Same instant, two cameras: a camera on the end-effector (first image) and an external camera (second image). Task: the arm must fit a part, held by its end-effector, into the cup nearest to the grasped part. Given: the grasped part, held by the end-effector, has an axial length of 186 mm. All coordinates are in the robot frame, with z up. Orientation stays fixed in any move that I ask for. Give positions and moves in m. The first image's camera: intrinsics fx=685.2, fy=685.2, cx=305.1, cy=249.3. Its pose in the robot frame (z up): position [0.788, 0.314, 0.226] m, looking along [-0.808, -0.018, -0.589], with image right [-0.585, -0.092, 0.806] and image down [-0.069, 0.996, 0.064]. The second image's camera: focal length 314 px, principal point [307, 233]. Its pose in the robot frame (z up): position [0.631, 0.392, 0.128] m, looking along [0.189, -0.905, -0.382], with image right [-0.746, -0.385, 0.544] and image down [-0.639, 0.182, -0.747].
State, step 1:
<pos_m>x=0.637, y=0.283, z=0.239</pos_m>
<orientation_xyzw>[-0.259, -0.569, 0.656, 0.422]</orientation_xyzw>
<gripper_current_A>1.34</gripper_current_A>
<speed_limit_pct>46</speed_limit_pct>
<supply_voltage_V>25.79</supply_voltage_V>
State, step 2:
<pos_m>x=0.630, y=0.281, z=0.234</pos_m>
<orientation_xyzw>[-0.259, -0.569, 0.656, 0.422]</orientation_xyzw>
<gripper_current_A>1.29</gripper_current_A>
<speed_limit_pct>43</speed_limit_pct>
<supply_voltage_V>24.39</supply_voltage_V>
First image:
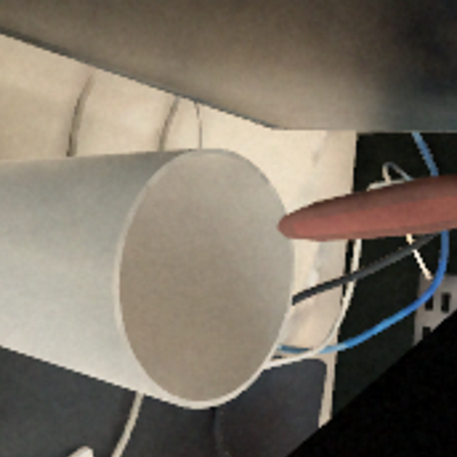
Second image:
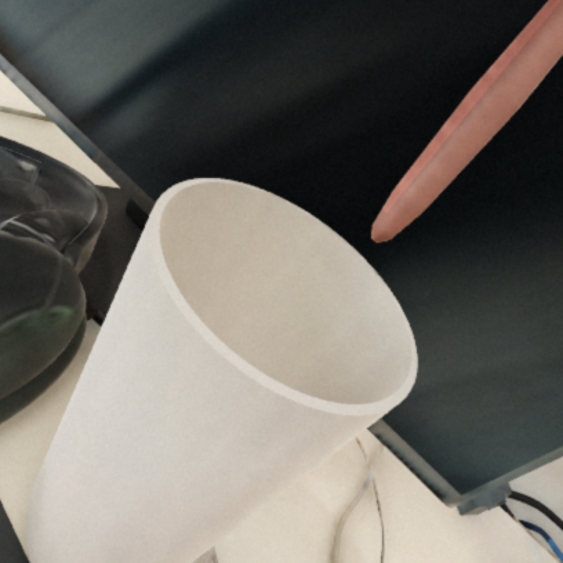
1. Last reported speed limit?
43%

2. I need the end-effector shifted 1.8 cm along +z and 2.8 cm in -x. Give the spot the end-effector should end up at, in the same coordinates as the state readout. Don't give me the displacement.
x=0.602, y=0.281, z=0.252

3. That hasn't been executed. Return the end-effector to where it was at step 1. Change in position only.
x=0.007, y=0.002, z=0.005
